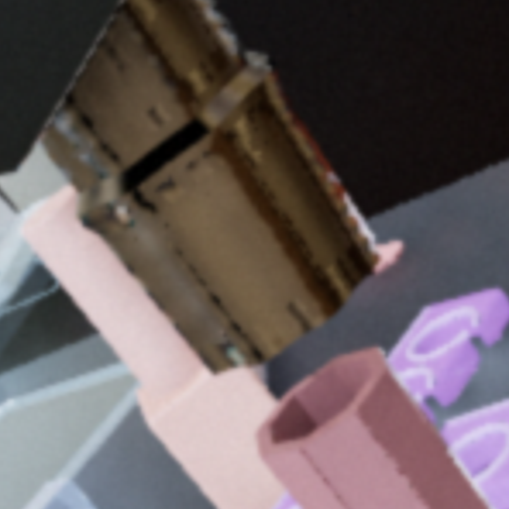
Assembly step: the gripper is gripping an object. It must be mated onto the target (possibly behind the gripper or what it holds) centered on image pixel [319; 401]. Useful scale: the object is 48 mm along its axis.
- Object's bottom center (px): [292, 304]
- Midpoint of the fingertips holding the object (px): [115, 5]
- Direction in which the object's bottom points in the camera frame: [0.58, 0.70, 0.42]
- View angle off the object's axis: 73°
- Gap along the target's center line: 8 mm
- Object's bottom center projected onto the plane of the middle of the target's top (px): [347, 379]
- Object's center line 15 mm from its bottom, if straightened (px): [176, 148]

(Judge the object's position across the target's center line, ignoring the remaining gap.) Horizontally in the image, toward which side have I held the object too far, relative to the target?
The right.
